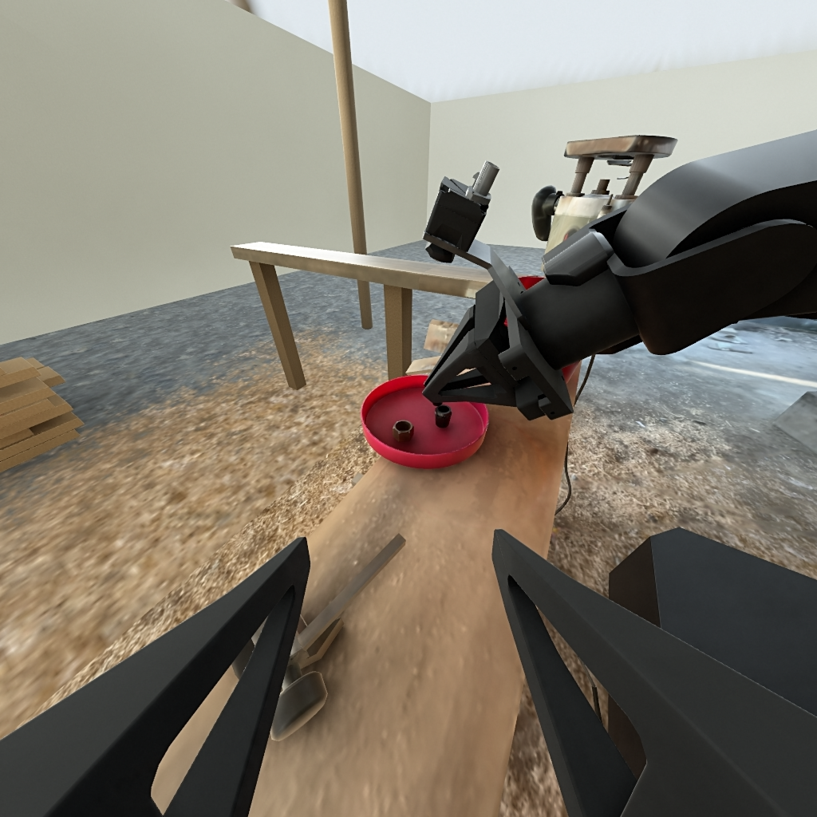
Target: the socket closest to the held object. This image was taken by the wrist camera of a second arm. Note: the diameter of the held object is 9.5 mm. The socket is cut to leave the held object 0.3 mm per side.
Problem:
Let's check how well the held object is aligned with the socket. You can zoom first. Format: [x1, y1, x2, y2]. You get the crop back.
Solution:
[380, 350, 480, 450]
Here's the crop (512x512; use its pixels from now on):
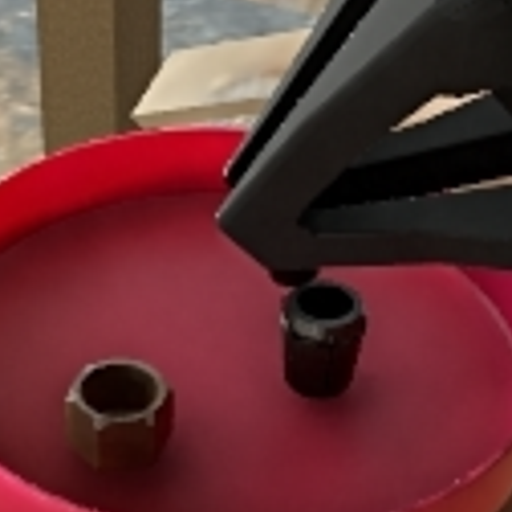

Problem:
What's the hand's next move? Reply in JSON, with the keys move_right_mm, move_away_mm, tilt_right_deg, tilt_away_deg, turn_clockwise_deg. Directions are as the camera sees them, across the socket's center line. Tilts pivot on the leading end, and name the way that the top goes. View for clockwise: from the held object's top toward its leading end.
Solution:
{"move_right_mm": 6.0, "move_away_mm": -5.8, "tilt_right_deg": 13, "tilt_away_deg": 11, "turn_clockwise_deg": 0}
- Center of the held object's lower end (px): x=295, y=269
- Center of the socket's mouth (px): x=325, y=302
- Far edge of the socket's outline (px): x=326, y=285
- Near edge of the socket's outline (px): x=323, y=320
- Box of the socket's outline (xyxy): [297, 285, 353, 320]
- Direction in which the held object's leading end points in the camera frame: [0.24, 0.65, 0.72]
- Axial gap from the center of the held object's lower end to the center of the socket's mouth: 2.4 mm
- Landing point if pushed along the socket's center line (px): x=294, y=279
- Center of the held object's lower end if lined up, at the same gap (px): x=326, y=291
